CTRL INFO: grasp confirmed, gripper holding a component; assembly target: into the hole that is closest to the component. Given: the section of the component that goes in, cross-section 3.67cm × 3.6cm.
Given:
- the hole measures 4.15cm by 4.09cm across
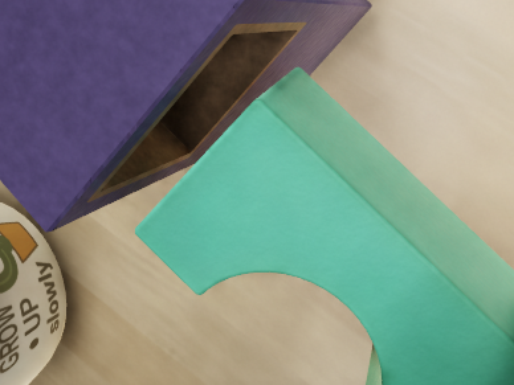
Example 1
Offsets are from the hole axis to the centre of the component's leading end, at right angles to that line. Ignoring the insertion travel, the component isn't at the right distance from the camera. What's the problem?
It's too close to the camera.
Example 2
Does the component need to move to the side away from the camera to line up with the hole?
Yes
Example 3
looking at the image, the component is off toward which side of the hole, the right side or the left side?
the left side
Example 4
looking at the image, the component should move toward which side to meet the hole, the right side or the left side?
the right side
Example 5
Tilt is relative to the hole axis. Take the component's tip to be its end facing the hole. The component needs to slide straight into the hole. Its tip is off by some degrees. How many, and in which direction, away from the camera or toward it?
7 degrees, toward the camera.
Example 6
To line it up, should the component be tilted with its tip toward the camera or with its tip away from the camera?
Tilt it 7° with its tip away from the camera.
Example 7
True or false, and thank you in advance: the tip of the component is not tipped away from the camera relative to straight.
True
